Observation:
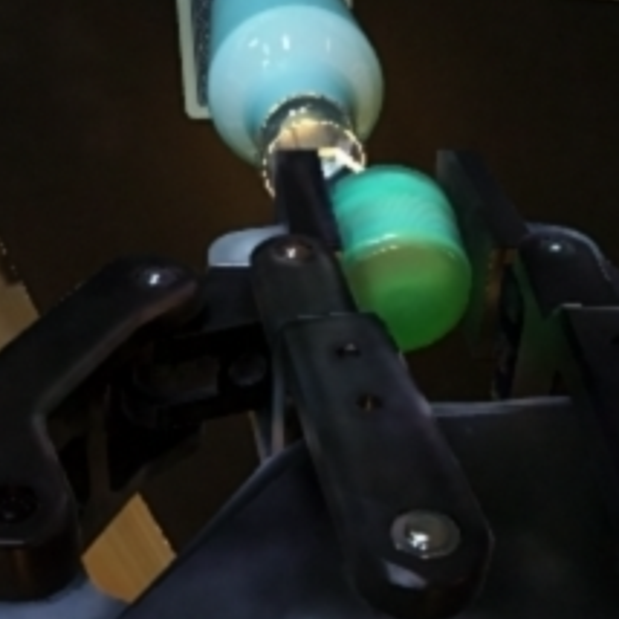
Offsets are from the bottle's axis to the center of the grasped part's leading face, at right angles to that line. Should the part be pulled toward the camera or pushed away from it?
pushed
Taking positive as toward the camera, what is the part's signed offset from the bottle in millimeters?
+2.9 mm
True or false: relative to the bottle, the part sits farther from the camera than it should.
False
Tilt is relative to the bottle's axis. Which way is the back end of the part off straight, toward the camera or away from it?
Away from the camera, by 7.5°.
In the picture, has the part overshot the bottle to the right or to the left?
It has overshot to the right.
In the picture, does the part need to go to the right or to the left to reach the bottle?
It needs to go to the left.
